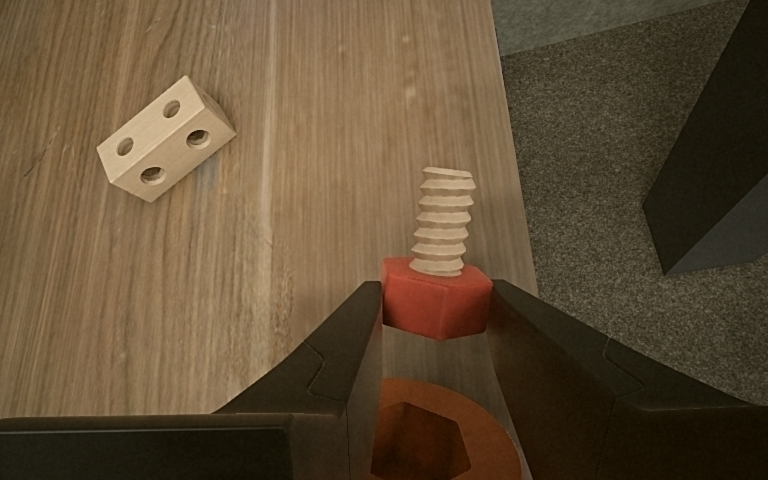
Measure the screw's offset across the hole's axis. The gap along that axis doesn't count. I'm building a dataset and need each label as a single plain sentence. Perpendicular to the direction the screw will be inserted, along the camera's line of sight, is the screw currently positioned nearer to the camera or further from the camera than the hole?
It is positioned further from the camera.
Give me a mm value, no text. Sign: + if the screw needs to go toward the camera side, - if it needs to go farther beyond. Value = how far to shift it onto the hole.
1.6
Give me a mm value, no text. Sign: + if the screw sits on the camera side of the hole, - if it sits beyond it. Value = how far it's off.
-1.6
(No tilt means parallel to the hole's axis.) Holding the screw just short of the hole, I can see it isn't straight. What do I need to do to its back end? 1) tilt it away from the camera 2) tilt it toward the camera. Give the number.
2
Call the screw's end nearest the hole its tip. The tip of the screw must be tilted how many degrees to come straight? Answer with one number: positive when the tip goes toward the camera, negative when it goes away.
-6°
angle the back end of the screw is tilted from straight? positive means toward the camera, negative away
-6°
